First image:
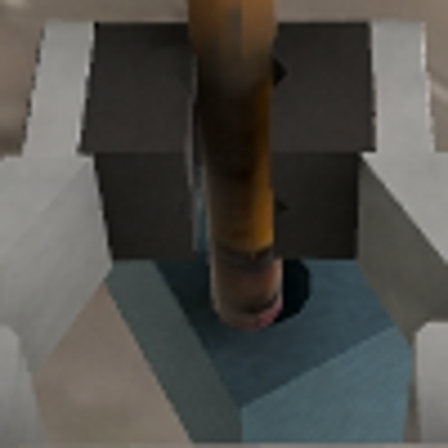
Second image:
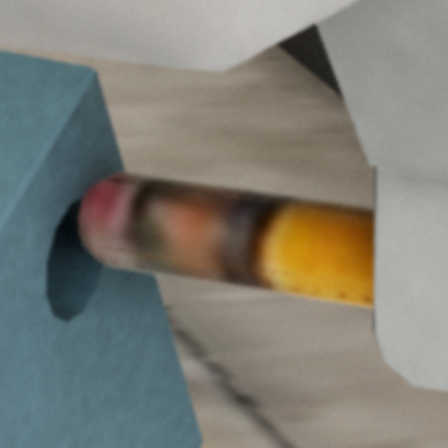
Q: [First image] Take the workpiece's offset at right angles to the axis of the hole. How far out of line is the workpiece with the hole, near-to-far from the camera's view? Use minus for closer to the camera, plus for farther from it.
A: -3.3 mm
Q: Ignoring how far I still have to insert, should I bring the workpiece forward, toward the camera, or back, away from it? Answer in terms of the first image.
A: I should bring it back.
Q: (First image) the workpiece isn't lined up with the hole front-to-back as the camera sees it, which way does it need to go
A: back, away from the camera
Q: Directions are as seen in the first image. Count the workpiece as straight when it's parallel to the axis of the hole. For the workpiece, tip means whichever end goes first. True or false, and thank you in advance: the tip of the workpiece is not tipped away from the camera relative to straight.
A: False
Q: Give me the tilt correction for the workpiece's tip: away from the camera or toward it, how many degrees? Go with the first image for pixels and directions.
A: Toward the camera, 4°
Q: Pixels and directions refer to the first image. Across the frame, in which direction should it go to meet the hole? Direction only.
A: right
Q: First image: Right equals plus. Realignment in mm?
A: 2.3 mm
